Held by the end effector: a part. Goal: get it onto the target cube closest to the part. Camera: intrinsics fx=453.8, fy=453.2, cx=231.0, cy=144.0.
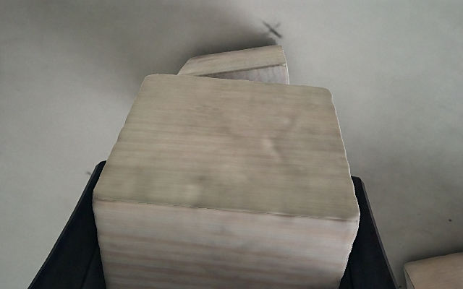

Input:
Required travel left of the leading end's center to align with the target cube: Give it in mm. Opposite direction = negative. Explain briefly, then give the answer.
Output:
Leading end at (233, 150), target cube at (237, 126)
Gap along the axis ≈ 21.7 mm
Pushed straight on, it lands at (236, 127)
Its miss has a component of 0.3 px left
Scale that way ≈ 2.92 px/mm
Offset = 0.3 / 2.92 = 0.1 mm
Final answer: -0.1

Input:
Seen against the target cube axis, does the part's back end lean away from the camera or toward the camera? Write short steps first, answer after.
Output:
If it were straight, the part would be seen about 22° from end-on
It's seen about 37° from end-on
Its back end leans 37 - 22 = 15° away from the camera, so its leading end points toward the camera
Final answer: Away

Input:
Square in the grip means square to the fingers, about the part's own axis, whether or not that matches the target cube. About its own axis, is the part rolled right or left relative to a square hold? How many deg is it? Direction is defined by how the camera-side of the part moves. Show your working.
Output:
Across its leading end, its midline runs from (150, 143) to (316, 158)
Square in the fingers, that would run from (150, 145) to (316, 156)
So it's rolled about 1° right
Final answer: Right, 1 degree

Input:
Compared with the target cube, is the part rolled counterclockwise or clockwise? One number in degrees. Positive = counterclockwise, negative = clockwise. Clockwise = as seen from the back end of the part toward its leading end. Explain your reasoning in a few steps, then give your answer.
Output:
Across its leading end, its midline runs from (150, 143) to (316, 158)
Matched to the target cube, that would run from (153, 158) to (317, 142)
So it's rolled about 13° clockwise
Final answer: -13
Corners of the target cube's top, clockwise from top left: (171, 79), (287, 62), (299, 170), (193, 182)
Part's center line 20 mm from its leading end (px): (228, 196)
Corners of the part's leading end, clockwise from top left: (146, 71), (332, 86), (304, 215), (154, 202)
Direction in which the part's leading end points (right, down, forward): [0.06, -0.59, 0.80]
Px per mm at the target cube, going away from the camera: 2.8
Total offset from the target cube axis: 0.3 mm
